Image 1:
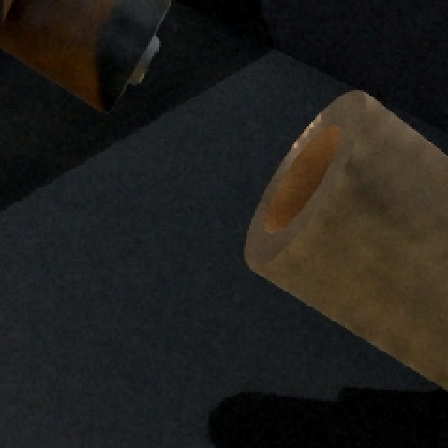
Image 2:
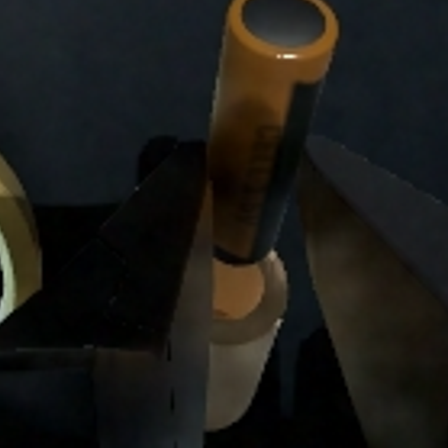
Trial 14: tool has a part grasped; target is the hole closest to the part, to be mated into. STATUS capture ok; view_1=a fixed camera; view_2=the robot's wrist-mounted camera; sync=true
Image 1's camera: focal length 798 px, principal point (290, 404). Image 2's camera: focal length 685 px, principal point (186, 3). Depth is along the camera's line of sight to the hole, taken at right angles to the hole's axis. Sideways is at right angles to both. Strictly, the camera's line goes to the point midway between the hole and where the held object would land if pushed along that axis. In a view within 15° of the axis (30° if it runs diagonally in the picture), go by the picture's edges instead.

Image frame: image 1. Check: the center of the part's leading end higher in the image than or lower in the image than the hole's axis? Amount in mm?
Higher, 0.8 mm
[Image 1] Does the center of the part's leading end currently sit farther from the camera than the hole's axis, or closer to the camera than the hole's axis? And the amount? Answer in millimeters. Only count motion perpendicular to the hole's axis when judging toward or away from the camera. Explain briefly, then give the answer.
Image 1: leading end at (149, 65), hole at (300, 179)
Image 2: leading end at (235, 233), hole at (225, 280)
Let g be the gap along the axis, d the offset away from image 1's camera, and s the offset downward in image 1
s ≈ -0.8 mm
In image 1 it looks 20.4 mm out along the axis: 0.96 g + 0.28 d = 20.4
In image 2 it looks 7.9 mm out along the axis: 0.44 g + 0.79 d + 0.44 s = 7.9
Solving: g = 21.7 mm, d = -1.7 mm
=> Closer, 1.7 mm
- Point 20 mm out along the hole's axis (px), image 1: (158, 80)
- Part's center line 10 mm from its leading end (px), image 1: (65, 7)
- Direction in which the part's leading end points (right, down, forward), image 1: [0.82, 0.44, 0.36]
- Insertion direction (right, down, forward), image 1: [0.80, 0.44, 0.40]
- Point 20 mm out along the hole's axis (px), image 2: (236, 229)
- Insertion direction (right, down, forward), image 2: [-0.06, 0.73, 0.68]
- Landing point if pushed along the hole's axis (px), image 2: (223, 289)
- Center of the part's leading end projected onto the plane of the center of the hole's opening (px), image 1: (307, 175)
